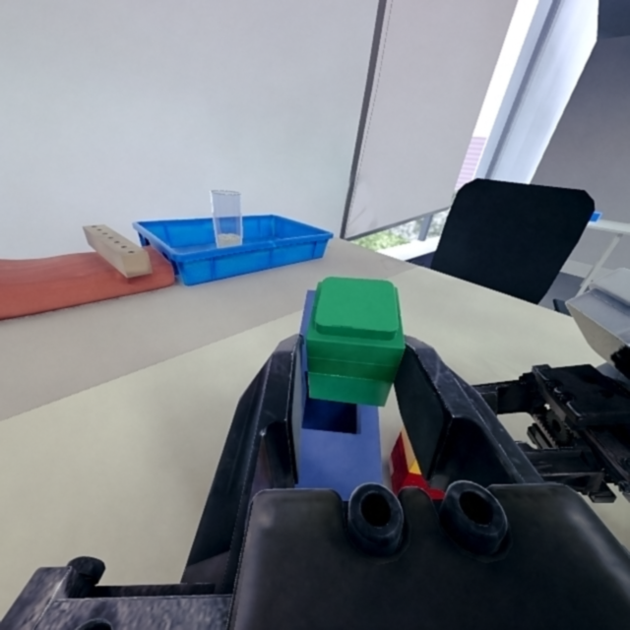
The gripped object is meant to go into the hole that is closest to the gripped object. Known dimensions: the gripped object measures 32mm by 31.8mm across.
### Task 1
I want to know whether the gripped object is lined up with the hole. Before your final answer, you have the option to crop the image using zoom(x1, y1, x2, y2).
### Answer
zoom(240, 280, 430, 470)
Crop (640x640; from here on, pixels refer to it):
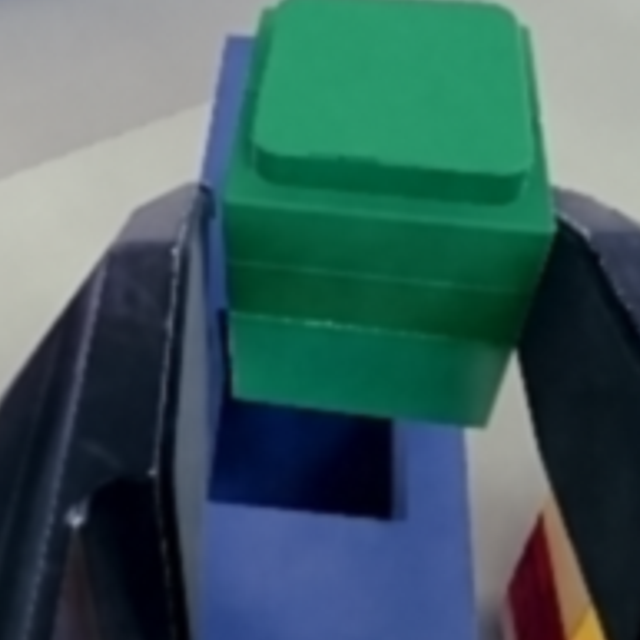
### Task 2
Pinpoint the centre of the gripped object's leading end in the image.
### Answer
[365, 307]
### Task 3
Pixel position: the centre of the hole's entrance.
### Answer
[303, 405]
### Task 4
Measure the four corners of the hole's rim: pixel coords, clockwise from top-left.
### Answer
[216, 308], [405, 323], [408, 522], [187, 499]
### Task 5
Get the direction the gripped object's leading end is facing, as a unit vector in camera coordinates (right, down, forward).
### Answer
[0.02, 0.72, 0.69]
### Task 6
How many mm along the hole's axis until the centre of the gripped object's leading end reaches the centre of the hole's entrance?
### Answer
30.6 mm
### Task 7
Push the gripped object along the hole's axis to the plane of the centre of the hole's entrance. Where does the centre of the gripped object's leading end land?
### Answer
[353, 402]
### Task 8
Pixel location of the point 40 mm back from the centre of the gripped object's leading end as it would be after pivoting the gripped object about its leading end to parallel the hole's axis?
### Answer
[390, 111]
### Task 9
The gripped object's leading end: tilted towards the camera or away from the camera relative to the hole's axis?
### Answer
Towards
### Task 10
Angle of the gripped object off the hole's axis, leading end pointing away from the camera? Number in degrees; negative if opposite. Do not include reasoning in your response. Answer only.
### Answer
-4.1
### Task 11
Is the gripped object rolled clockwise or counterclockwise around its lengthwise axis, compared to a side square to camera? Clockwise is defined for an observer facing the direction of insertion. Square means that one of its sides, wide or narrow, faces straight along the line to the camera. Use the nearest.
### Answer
Counterclockwise
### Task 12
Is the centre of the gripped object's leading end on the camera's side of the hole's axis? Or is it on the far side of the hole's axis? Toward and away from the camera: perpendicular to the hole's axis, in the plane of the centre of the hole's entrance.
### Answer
Far side
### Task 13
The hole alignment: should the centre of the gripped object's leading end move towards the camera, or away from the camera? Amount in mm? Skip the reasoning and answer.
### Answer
Towards, 1.5 mm
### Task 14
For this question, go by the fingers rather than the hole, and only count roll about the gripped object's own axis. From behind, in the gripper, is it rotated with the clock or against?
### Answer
with
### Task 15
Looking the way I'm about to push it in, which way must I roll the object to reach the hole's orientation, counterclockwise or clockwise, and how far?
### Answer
Counterclockwise, 2.2°.
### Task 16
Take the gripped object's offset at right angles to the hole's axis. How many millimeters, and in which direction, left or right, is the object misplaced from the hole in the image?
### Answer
8.0 mm, right
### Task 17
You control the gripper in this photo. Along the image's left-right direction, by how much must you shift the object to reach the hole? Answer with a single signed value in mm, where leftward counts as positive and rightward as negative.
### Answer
+8.0 mm
